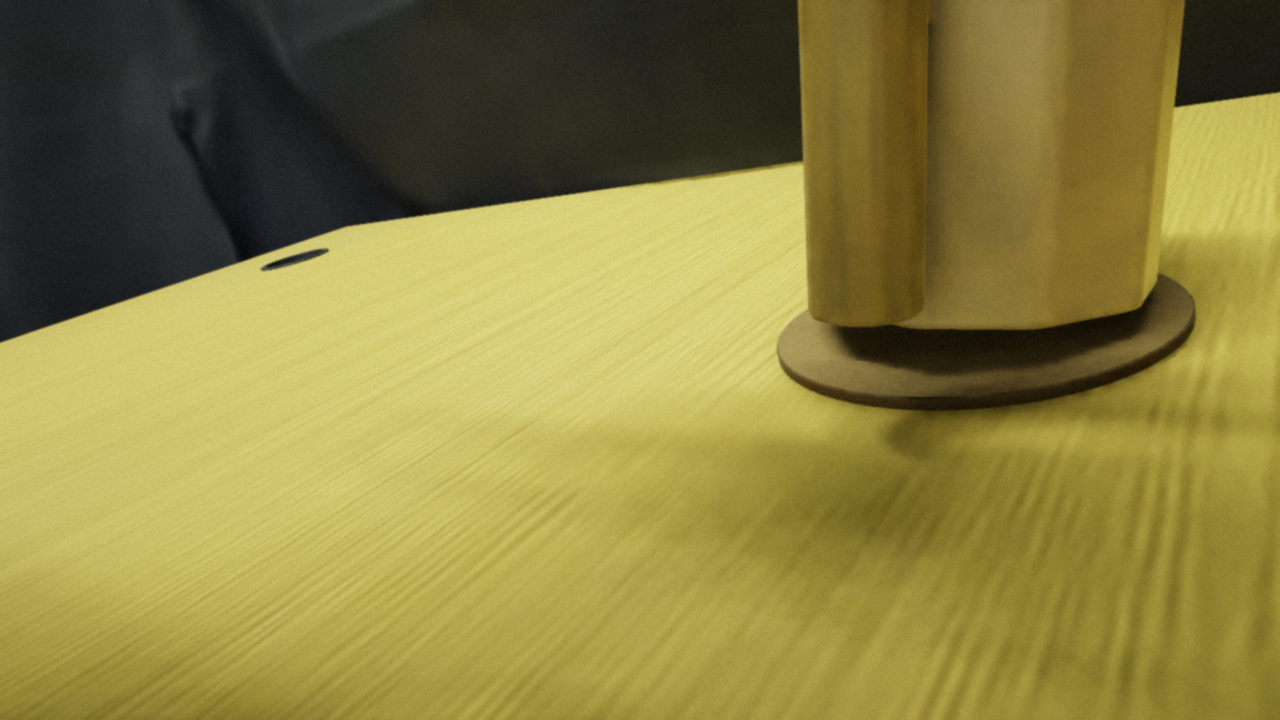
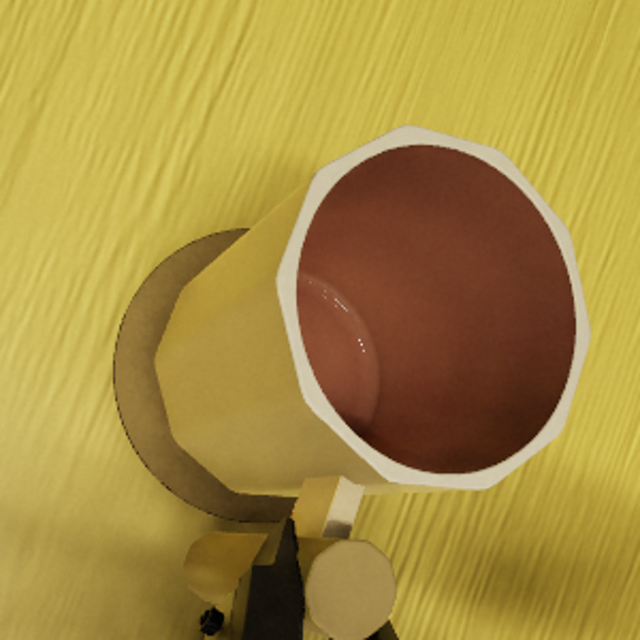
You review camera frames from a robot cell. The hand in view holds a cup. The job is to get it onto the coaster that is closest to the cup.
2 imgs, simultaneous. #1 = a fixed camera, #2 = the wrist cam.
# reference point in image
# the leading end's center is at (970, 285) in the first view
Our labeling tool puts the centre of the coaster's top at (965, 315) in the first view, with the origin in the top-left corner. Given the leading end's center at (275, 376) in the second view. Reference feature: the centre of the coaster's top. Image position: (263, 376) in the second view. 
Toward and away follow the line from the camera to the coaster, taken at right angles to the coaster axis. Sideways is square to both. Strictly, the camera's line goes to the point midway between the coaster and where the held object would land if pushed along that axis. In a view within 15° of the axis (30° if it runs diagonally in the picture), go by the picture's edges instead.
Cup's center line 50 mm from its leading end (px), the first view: (976, 85)
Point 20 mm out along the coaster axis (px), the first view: (957, 242)
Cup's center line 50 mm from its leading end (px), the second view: (342, 350)
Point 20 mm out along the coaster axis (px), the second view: (278, 371)
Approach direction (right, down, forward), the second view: [-0.29, -0.04, 0.96]
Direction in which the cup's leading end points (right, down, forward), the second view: [-0.40, 0.02, 0.91]
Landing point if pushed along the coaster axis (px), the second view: (269, 378)
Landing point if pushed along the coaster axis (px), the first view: (973, 314)

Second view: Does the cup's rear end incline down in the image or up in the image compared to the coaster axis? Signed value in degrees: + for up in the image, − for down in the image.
0.8

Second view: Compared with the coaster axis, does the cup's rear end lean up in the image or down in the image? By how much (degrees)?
Up, 0.8°

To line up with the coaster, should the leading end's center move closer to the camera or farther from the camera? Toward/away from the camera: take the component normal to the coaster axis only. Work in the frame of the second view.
Closer

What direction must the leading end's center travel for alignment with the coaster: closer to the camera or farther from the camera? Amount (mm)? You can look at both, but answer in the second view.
Closer, 1.8 mm

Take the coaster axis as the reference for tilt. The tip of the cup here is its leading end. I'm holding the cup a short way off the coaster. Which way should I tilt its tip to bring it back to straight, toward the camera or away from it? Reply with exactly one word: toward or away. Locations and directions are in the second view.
away

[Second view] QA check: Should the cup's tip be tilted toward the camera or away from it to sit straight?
The tip should be tilted 7.7° away from the camera.
